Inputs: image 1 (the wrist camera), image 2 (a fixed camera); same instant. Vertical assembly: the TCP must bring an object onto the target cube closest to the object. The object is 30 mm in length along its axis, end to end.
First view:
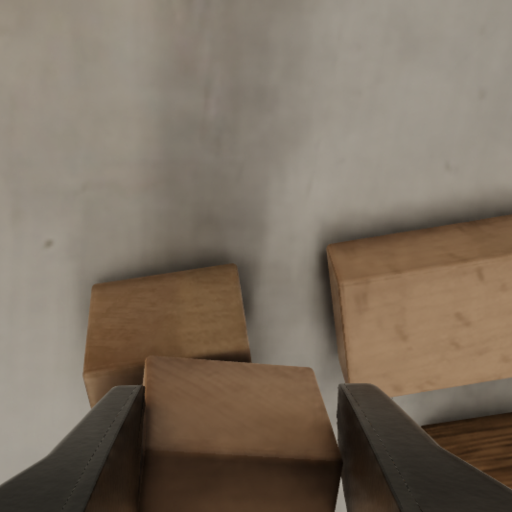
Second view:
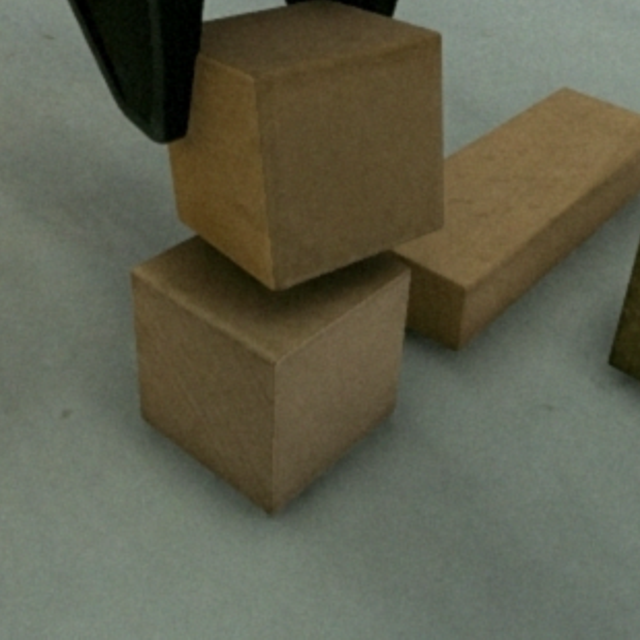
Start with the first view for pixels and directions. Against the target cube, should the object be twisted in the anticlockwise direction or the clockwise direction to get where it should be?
anticlockwise
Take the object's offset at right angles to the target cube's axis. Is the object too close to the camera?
Yes.
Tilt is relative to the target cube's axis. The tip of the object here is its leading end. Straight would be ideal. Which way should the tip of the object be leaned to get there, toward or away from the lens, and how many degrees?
Toward the lens, 10°
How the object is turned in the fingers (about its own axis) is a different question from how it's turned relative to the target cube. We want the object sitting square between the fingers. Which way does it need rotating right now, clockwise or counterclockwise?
It needs rotating counterclockwise, by 8°.
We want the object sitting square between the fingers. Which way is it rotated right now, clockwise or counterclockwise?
Right now it's rotated clockwise, by 8°.
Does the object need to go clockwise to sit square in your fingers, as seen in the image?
No
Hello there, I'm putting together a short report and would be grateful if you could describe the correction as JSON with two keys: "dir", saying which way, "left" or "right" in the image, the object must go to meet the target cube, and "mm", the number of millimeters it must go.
{"dir": "left", "mm": 7.5}
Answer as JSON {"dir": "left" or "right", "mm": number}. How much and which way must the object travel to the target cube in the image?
{"dir": "left", "mm": 7.5}
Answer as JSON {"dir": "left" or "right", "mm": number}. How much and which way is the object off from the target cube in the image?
{"dir": "right", "mm": 7.5}
